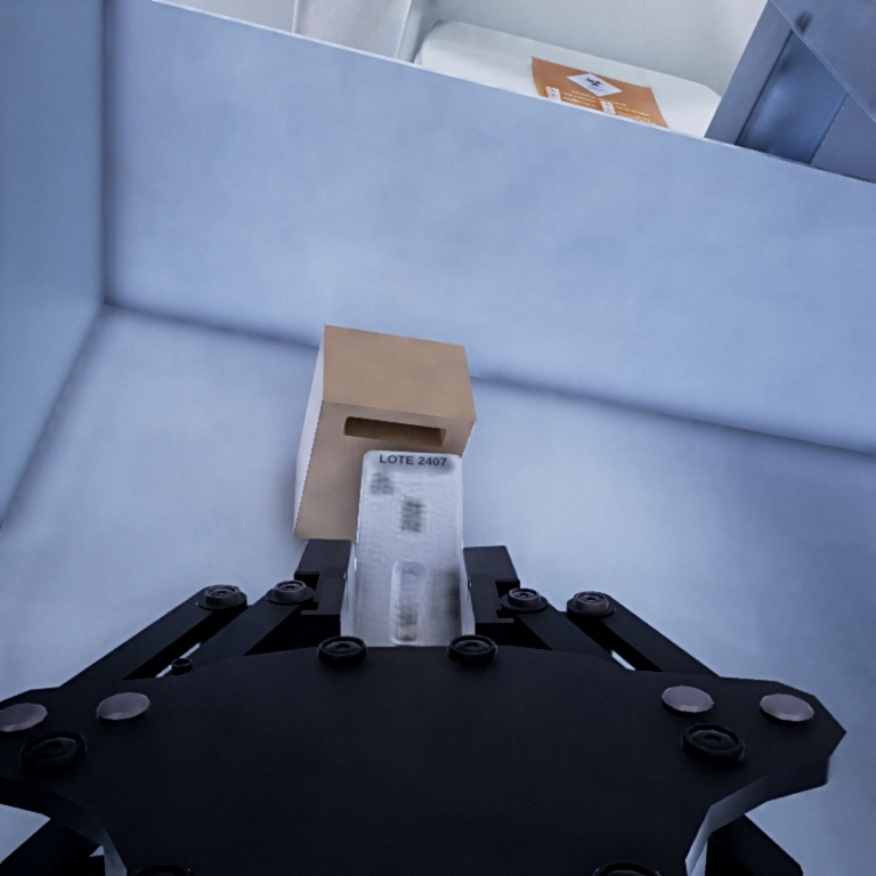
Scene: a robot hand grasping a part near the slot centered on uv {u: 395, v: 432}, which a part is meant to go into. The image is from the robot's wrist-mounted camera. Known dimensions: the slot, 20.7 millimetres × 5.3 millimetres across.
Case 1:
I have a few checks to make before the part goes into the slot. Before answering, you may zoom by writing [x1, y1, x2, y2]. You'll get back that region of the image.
[240, 370, 560, 690]
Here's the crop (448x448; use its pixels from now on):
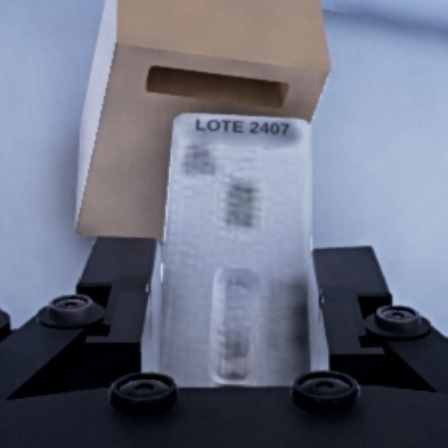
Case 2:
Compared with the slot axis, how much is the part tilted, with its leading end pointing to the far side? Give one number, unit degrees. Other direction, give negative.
-8
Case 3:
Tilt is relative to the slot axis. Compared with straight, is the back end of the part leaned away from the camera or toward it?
Away from the camera
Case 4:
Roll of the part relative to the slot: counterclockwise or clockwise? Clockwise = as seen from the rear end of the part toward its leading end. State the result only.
counterclockwise
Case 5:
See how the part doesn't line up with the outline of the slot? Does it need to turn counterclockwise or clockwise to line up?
clockwise
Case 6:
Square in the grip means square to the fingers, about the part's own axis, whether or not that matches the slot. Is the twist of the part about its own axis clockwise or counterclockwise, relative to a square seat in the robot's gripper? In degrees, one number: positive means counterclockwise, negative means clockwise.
-1
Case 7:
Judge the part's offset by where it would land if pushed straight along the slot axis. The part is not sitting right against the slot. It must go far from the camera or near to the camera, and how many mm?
Near to the camera, by 5.9 mm.
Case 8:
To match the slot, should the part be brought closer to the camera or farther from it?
Closer
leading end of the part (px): (242, 123)
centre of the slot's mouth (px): (217, 87)
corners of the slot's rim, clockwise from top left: (150, 64), (290, 83), (282, 109), (143, 91)
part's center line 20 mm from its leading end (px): (237, 239)
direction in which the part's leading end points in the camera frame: [0.01, -0.79, 0.62]
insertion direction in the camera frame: [-0.08, -0.69, 0.72]
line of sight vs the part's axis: 53°
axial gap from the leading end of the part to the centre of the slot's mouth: 1.8 mm
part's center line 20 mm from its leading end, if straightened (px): (251, 226)
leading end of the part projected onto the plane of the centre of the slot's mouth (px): (241, 114)
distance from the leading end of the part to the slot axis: 6.7 mm
